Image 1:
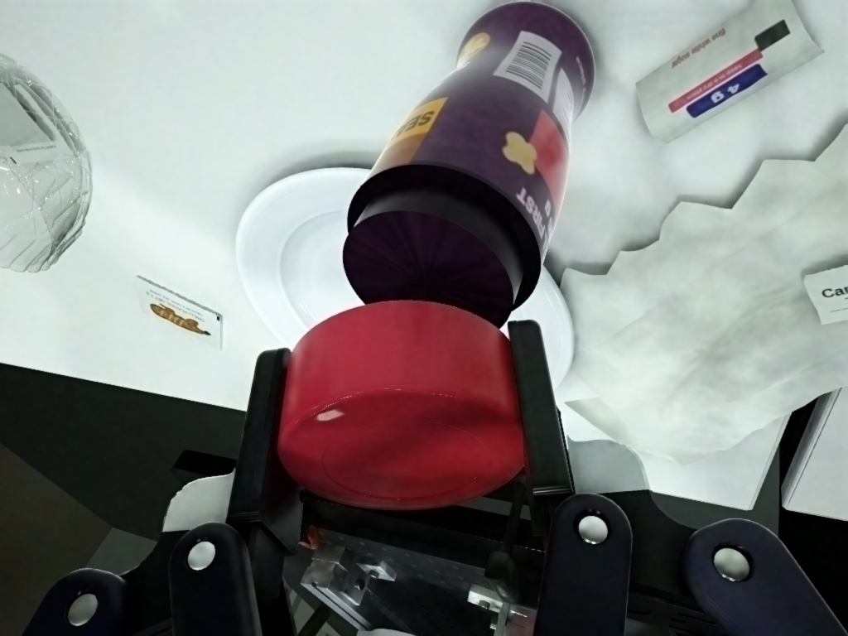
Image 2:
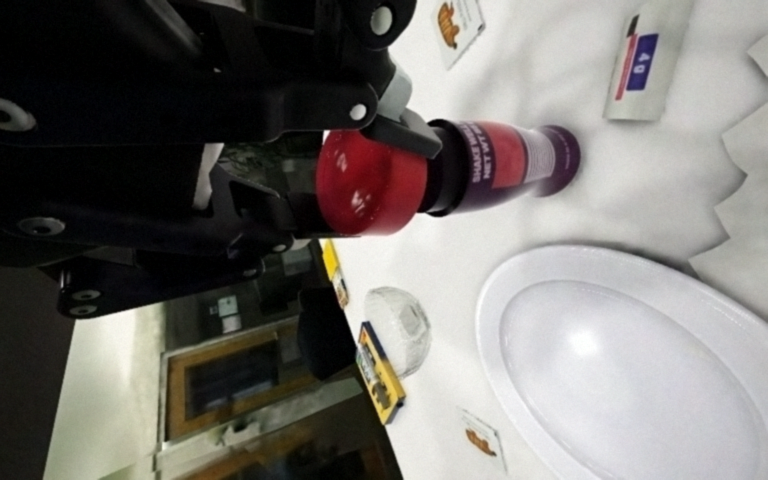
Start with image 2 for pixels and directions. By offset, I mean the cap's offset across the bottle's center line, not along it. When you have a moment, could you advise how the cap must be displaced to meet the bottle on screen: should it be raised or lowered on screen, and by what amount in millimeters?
Raised, 3.1 mm

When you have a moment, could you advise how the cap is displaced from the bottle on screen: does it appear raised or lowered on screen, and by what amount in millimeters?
Lowered, 3.1 mm

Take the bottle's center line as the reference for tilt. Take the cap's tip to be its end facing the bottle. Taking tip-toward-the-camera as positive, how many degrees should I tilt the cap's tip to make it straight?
17.0 degrees

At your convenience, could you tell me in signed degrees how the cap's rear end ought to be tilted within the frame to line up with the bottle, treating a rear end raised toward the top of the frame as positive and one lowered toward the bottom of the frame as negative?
-12.4°

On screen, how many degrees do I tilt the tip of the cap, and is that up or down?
12.4°, up

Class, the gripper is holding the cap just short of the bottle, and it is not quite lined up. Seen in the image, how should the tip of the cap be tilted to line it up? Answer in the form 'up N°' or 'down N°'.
up 12.4°

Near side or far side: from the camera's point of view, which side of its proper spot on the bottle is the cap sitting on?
Near side

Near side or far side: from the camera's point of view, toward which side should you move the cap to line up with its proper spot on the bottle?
Far side

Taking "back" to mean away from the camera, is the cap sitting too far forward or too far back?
too far forward
